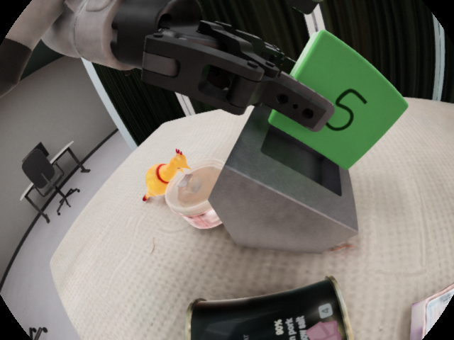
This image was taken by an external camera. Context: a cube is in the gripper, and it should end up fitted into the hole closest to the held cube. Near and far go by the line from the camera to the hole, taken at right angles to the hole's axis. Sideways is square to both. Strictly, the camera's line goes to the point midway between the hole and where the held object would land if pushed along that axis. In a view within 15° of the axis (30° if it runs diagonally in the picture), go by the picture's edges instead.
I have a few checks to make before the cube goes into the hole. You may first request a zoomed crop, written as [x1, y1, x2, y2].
[200, 30, 400, 230]
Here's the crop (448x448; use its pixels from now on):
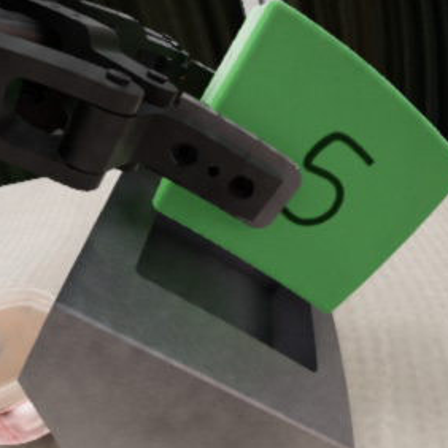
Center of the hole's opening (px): (240, 263)
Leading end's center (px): (248, 214)
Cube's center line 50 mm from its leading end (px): (325, 109)
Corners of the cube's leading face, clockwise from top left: (171, 135), (305, 219), (335, 323), (150, 210)
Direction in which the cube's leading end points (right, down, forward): [-0.32, 0.59, 0.74]
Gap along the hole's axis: 16 mm
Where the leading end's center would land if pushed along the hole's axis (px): (226, 243)

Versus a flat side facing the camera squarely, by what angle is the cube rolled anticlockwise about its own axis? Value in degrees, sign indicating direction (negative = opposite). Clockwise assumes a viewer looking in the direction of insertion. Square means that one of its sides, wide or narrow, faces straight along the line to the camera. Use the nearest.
20.2

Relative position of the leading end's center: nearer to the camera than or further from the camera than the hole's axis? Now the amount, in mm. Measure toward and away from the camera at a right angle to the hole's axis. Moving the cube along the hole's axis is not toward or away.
Further, 5 mm
